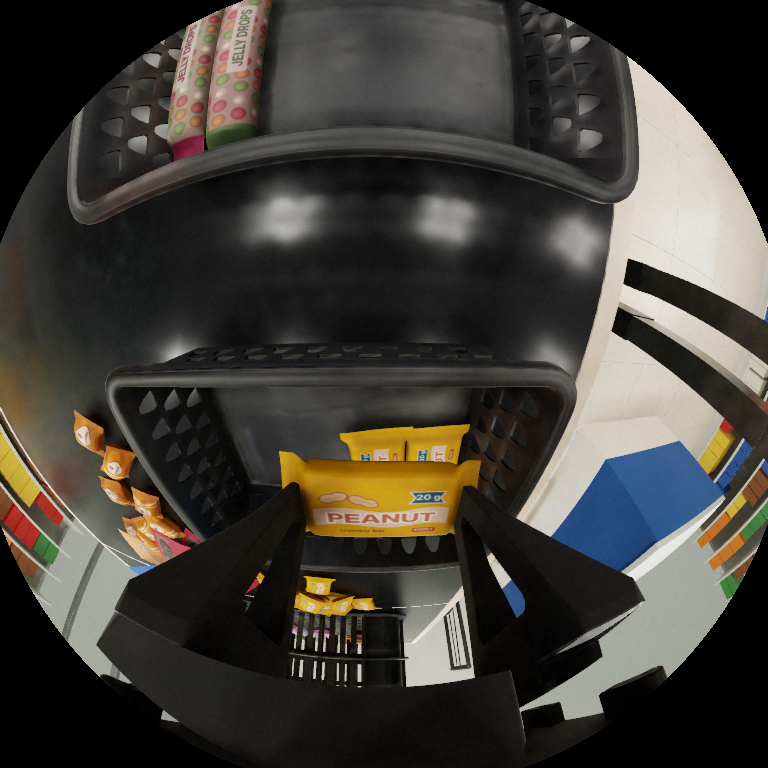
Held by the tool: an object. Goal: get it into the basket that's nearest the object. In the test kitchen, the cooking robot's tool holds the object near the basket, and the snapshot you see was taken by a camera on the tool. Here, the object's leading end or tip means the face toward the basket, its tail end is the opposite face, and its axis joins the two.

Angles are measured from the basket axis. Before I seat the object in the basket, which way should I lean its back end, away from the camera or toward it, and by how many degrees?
Away from the camera, by 9.6 degrees.

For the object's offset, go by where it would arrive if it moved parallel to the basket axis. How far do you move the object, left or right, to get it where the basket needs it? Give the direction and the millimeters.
22.5 mm left

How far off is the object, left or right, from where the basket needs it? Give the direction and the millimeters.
22.5 mm right

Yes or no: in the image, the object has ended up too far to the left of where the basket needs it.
No

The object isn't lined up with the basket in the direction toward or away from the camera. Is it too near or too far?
Too near

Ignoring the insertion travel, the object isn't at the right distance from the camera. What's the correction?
Move it farther from the camera.

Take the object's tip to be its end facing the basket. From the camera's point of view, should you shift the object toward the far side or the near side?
The far side

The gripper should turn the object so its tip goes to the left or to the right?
So the tip goes to the left.

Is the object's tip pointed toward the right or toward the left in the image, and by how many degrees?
Toward the right, 2.1°

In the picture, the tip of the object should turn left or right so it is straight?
left
